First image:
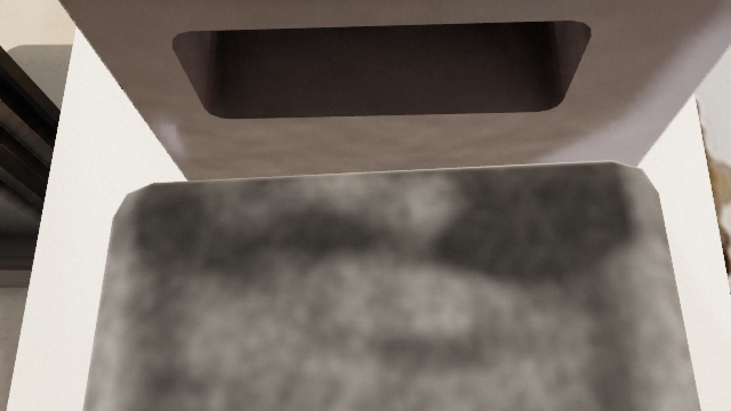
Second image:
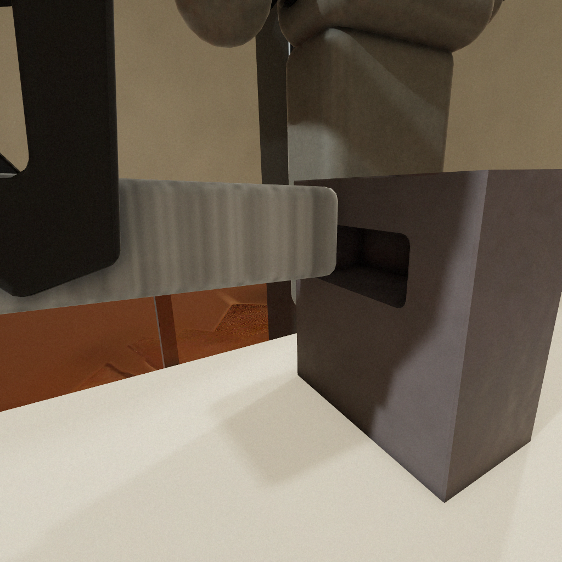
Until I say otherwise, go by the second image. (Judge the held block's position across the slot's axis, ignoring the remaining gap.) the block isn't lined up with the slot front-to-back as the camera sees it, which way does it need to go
back, away from the camera

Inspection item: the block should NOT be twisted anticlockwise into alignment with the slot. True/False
True

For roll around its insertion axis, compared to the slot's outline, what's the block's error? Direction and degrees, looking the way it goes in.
Counterclockwise 3°

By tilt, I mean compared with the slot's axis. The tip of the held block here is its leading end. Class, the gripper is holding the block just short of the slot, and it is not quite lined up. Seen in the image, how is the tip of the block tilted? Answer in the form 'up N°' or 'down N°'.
down 3°

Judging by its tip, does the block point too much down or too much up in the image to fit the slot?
down

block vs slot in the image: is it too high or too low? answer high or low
high

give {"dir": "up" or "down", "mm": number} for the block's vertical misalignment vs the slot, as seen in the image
{"dir": "up", "mm": 11}
